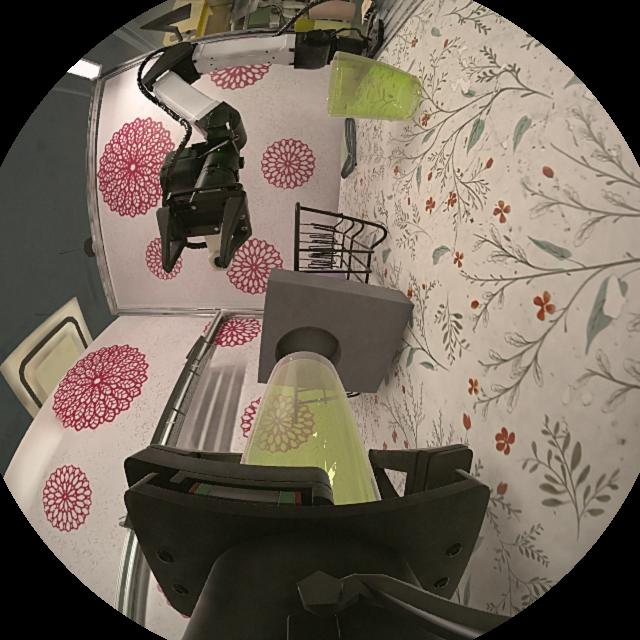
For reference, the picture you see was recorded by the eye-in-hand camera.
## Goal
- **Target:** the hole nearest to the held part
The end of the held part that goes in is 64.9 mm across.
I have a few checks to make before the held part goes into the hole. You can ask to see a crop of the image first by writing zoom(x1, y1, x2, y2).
zoom(190, 310, 430, 550)
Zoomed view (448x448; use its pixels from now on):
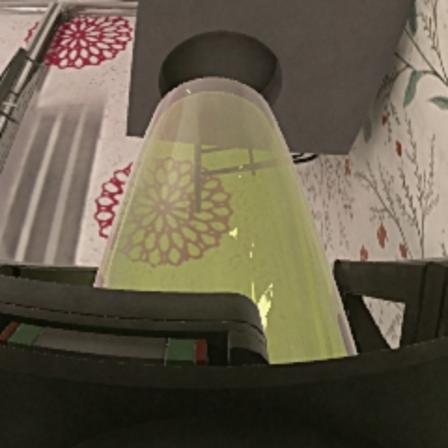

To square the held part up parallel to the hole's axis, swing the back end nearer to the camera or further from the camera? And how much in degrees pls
Further, 5°

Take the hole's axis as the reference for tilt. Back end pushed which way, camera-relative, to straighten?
Away from the camera.

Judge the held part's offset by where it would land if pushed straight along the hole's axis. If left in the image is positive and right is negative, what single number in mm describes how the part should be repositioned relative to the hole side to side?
-5.2 mm

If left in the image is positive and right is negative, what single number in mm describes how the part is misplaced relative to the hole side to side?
+5.2 mm

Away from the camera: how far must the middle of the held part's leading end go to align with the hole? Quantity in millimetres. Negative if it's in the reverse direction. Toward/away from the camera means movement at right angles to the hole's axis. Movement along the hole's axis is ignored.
0.1

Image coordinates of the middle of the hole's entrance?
(220, 84)

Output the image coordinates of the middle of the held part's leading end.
(213, 126)

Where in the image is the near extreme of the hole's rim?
(218, 30)

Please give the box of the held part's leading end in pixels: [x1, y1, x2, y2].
[153, 75, 272, 170]

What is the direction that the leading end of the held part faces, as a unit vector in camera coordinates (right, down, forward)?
[-0.06, -0.40, 0.91]

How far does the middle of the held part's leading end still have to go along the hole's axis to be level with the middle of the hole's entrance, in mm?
34.5 mm

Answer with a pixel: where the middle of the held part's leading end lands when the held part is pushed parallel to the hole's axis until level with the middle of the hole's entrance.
(211, 84)

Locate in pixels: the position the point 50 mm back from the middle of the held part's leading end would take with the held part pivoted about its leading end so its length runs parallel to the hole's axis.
(217, 206)
